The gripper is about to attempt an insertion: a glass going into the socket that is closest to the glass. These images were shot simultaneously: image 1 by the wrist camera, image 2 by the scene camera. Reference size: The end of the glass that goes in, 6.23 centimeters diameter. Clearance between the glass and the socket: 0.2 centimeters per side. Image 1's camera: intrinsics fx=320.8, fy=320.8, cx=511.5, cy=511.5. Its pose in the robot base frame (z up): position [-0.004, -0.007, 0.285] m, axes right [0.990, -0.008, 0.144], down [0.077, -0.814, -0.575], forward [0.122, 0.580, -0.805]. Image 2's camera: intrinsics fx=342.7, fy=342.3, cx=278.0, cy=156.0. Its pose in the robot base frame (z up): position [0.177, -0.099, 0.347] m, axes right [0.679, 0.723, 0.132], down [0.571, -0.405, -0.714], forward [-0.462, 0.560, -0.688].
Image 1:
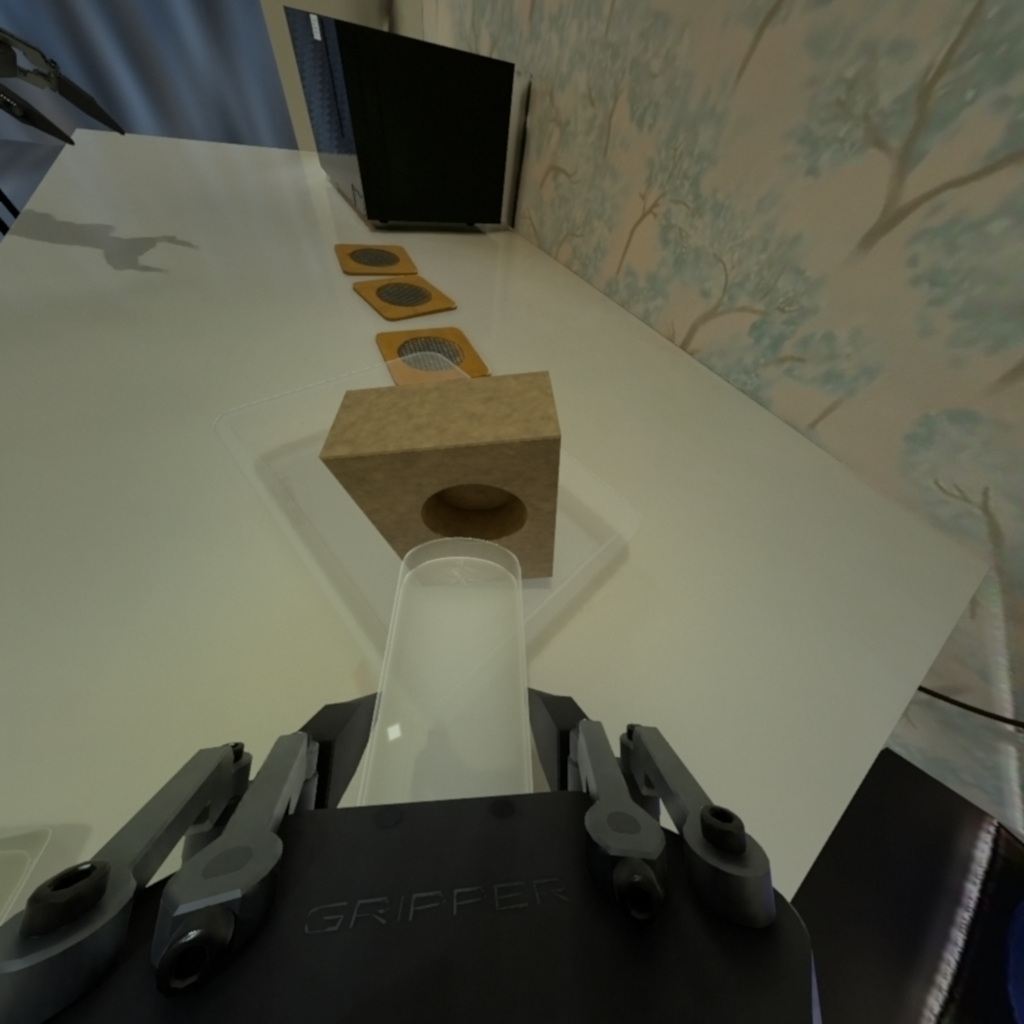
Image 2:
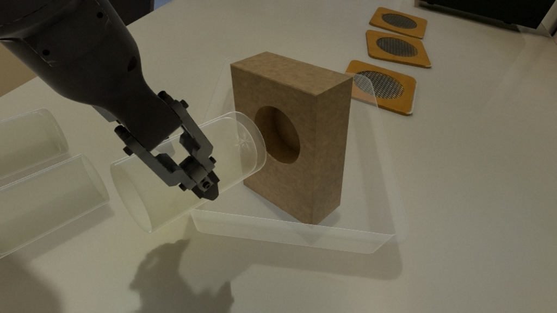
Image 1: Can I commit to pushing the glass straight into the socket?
No. Shift the glass 6.3 mm right and 8.7 mm to the far side. Then guide it straight in.
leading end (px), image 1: (462, 564)
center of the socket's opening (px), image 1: (475, 517)
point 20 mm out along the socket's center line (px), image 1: (474, 545)
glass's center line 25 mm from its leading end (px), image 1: (460, 610)
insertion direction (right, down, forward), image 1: [-0.05, -0.82, 0.57]
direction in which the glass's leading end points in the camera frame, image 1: [-0.04, -0.81, 0.58]
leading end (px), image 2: (246, 140)
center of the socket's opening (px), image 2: (276, 136)
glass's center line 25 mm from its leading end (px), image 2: (225, 151)
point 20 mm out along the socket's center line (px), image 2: (262, 143)
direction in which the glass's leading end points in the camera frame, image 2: [0.70, -0.41, 0.58]
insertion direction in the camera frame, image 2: [0.70, -0.43, 0.58]
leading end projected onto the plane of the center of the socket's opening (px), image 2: (272, 126)
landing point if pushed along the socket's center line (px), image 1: (465, 509)
